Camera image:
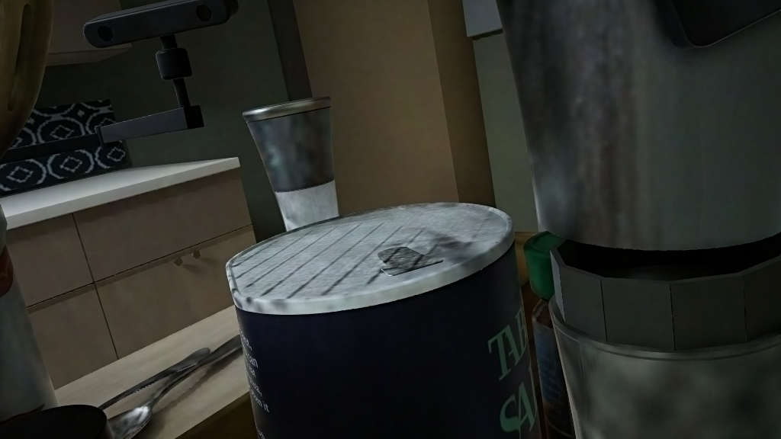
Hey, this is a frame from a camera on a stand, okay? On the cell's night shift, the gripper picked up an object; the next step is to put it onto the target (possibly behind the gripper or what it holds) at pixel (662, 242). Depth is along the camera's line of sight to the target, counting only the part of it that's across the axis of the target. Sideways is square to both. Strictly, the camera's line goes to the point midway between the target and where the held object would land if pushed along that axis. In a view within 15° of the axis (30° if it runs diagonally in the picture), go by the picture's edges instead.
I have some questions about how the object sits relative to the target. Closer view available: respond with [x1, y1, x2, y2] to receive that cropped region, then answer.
[381, 0, 781, 400]
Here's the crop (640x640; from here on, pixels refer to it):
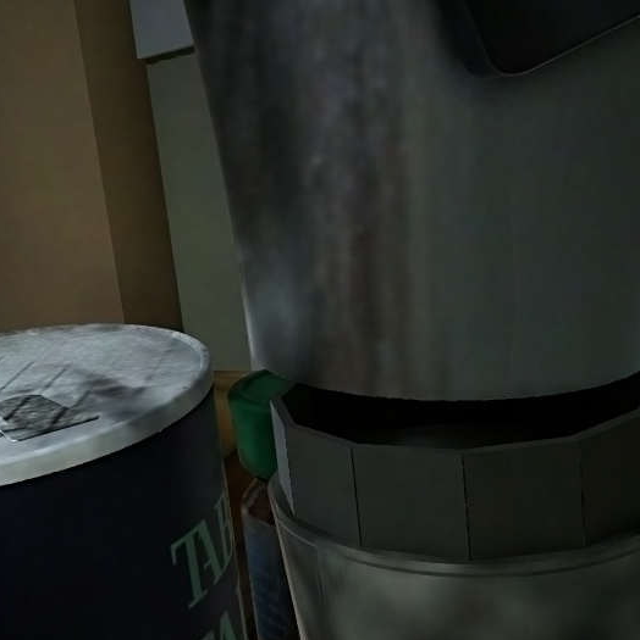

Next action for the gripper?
Tilt the object's tail end 4 degrees left, pivoting on its leading end. Shift the object 1 mm right and 8 mm toward the camera. Then guide it straight on.

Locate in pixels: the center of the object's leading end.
(436, 345)

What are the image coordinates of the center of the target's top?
(449, 388)

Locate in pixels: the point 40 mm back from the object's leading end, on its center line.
(437, 30)

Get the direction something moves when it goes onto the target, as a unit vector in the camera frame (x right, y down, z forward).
[0.18, 0.96, 0.23]

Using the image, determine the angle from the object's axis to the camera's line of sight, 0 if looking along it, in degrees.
75 degrees

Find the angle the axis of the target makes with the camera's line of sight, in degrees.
72 degrees

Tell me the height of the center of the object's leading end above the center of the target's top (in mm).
3 mm

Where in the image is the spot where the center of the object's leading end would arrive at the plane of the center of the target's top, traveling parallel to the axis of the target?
(438, 370)

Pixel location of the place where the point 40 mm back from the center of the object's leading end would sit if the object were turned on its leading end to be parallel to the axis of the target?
(412, 34)
